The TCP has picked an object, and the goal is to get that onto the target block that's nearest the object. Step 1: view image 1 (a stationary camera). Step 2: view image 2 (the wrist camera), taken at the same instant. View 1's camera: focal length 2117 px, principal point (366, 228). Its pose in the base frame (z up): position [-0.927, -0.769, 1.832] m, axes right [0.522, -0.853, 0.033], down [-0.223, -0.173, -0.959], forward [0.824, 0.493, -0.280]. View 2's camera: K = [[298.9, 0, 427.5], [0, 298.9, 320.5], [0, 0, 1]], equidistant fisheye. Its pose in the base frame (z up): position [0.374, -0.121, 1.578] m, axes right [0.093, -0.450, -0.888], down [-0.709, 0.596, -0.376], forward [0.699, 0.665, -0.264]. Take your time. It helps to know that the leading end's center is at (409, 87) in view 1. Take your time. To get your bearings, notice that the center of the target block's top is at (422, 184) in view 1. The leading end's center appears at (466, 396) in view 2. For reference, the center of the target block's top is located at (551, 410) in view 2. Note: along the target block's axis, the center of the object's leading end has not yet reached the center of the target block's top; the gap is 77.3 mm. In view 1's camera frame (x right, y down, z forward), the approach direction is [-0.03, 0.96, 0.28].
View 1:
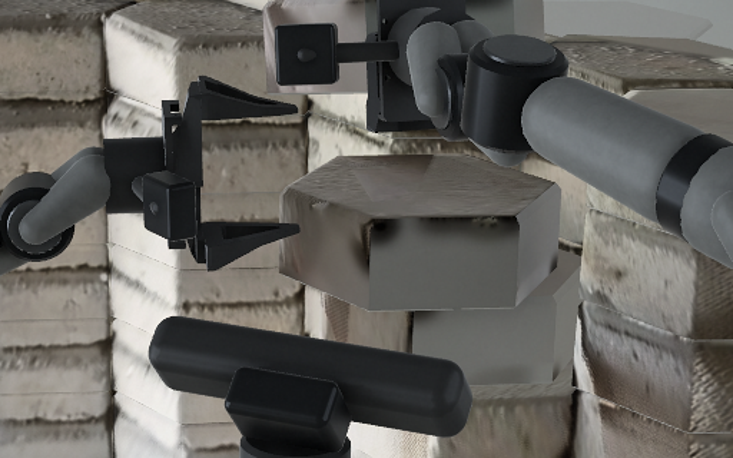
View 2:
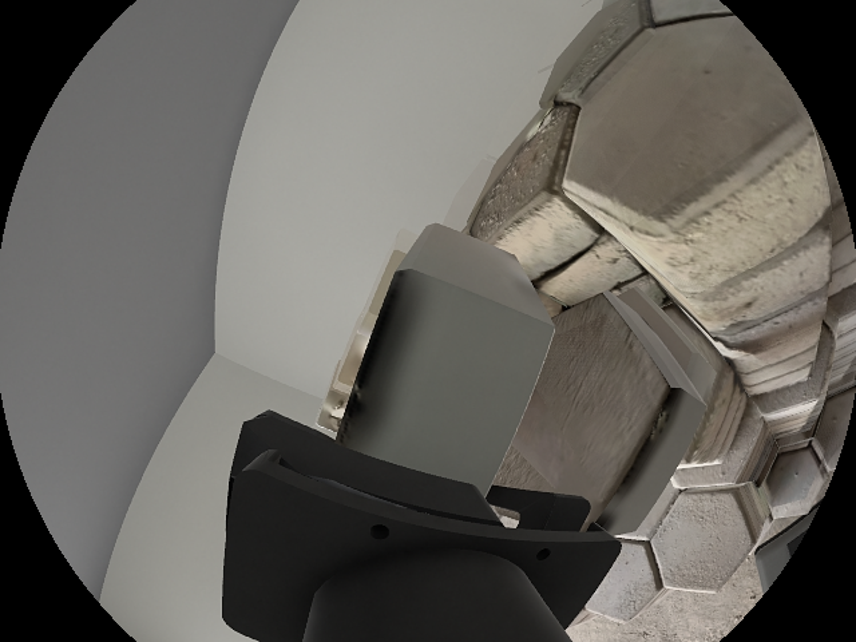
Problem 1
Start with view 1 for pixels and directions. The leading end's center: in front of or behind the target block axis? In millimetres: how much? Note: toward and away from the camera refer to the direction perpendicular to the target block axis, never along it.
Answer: Behind, 5 mm
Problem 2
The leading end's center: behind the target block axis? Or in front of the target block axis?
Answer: Behind
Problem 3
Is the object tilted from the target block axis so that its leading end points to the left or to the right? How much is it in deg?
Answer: Right, 5.1 degrees
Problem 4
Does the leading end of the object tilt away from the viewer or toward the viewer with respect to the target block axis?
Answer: Toward
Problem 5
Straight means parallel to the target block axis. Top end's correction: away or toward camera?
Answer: toward
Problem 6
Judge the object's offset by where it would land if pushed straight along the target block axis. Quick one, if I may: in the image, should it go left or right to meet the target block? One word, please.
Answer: right
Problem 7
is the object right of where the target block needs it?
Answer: no
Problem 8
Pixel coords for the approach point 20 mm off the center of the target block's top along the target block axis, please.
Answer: (423, 159)
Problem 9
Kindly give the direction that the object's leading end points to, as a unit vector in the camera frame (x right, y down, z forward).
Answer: [0.05, 0.99, 0.10]
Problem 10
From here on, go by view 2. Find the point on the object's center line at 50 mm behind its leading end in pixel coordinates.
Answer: (403, 374)
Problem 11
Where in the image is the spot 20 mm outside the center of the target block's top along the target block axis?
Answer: (535, 405)
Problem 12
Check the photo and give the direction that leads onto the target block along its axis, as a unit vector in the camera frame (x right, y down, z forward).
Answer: [0.89, 0.38, 0.26]
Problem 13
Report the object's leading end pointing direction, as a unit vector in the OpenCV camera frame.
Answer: [0.93, 0.35, 0.07]
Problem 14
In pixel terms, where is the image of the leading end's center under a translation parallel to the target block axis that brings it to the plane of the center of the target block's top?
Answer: (540, 419)
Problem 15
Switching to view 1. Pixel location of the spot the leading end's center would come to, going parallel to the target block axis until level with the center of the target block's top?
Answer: (405, 181)
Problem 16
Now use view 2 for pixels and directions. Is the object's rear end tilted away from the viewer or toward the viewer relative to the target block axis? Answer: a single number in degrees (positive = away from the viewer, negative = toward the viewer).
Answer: 11.7
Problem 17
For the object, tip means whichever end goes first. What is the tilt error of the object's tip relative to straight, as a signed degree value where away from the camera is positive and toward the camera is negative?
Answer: -11.7°
